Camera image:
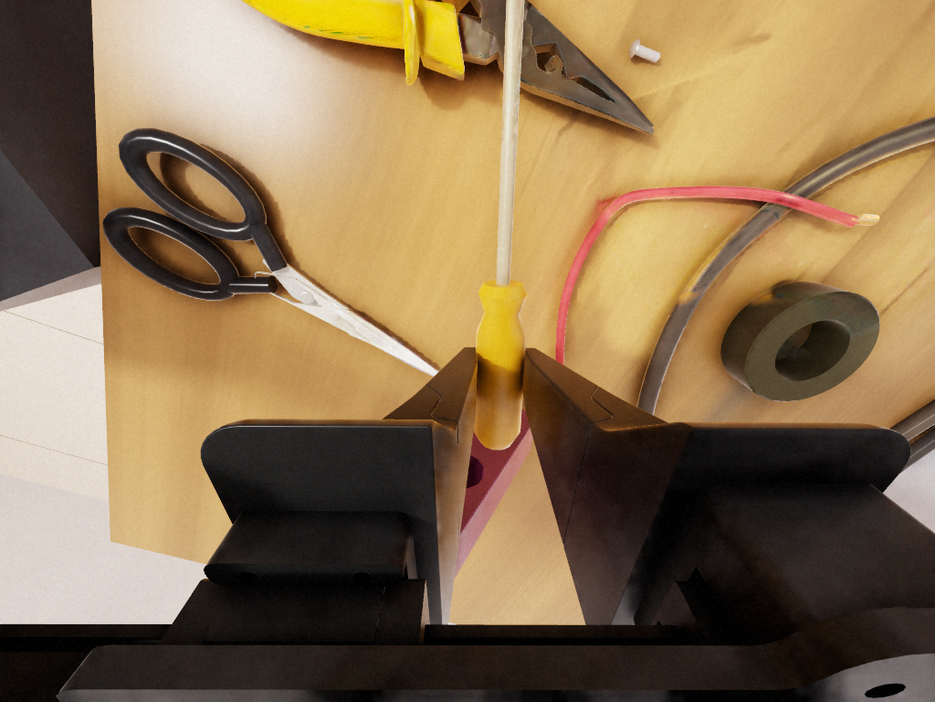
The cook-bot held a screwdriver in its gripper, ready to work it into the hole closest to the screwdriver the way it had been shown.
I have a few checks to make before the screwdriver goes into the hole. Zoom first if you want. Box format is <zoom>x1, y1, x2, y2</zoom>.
<zoom>310, 210, 690, 590</zoom>
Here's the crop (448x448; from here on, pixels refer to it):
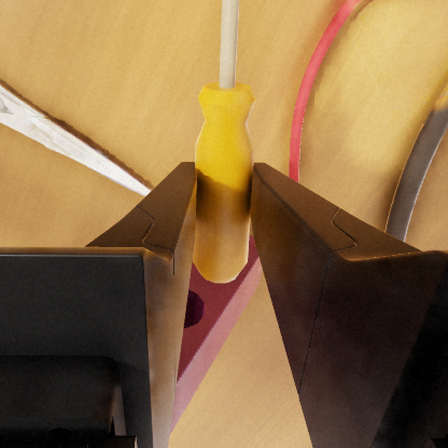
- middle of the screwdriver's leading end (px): [218, 273]
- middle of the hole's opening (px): [178, 306]
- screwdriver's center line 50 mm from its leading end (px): [225, 117]
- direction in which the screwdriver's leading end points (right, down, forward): [0.00, 0.92, 0.39]

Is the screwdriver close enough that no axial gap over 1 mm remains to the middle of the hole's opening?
no
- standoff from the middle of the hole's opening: 23 mm
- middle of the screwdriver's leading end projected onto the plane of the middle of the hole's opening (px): [210, 326]
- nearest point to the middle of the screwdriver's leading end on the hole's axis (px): [183, 254]

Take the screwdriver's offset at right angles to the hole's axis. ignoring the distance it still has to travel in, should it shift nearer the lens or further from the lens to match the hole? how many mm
further from the lens, 6 mm

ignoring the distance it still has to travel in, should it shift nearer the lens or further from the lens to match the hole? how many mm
further from the lens, 6 mm

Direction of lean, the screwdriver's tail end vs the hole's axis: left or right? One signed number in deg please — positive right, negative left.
-5

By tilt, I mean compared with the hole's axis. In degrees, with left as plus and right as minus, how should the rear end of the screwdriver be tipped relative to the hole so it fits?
-5°

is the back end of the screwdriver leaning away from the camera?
yes
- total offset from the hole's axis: 13 mm
